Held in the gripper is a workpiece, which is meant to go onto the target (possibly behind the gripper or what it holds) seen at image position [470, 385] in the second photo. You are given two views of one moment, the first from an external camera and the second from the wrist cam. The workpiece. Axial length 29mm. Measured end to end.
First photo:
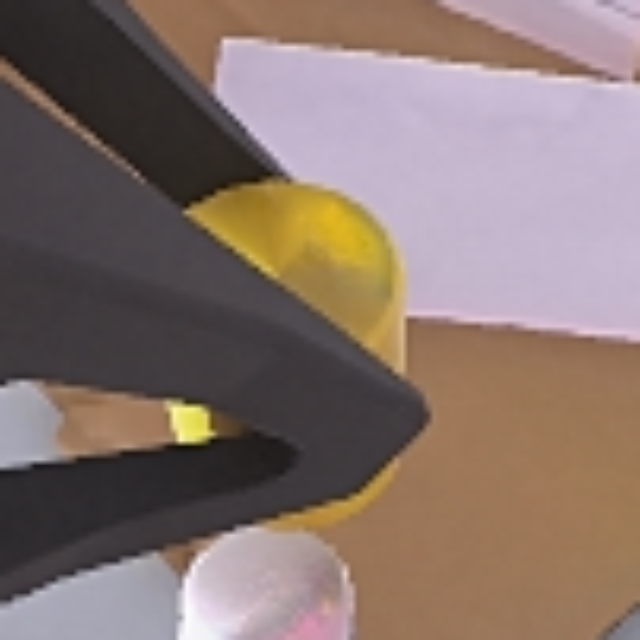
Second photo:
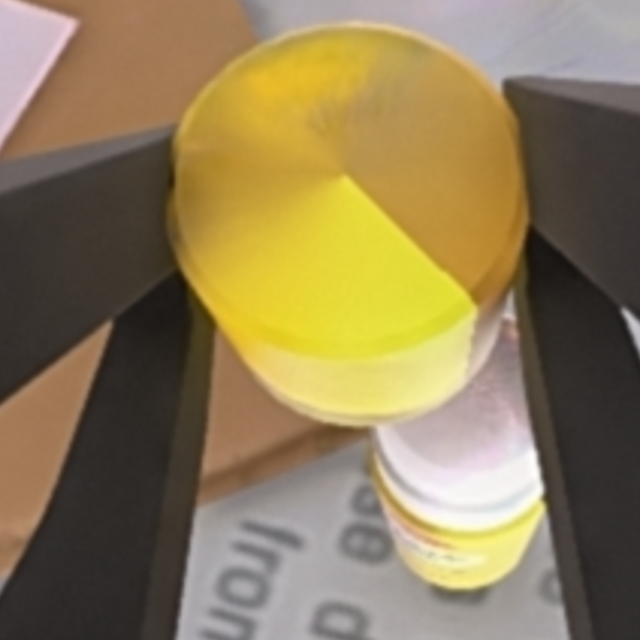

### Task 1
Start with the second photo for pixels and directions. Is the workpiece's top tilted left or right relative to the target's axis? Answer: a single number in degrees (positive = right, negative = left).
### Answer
1

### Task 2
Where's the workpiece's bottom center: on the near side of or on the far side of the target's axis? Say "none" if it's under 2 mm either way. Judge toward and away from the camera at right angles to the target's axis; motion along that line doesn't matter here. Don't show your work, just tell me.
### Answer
far side

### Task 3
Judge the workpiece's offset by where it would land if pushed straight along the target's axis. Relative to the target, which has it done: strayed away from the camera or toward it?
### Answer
away

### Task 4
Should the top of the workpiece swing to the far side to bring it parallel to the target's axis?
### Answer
yes

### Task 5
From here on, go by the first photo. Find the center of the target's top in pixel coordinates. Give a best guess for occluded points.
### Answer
(268, 579)

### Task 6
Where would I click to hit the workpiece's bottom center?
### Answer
(292, 432)

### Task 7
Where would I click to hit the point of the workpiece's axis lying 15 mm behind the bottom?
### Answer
(283, 356)

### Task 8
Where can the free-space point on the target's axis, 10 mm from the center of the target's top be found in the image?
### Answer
(268, 534)

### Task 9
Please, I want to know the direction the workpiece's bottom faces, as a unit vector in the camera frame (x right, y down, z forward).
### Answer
[-0.03, 0.50, 0.87]

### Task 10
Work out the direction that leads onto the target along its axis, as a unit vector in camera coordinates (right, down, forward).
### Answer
[-0.11, 0.54, 0.84]

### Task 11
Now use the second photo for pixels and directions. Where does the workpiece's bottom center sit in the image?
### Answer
(364, 291)

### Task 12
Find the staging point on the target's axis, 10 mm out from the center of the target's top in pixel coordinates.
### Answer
(471, 356)

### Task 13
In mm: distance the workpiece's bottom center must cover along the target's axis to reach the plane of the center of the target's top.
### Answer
15.1 mm

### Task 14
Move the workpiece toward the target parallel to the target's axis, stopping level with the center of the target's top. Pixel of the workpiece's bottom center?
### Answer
(374, 342)

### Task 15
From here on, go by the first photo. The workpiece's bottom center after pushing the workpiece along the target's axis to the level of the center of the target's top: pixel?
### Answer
(289, 504)

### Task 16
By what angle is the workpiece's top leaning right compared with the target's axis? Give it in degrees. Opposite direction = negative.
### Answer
-4
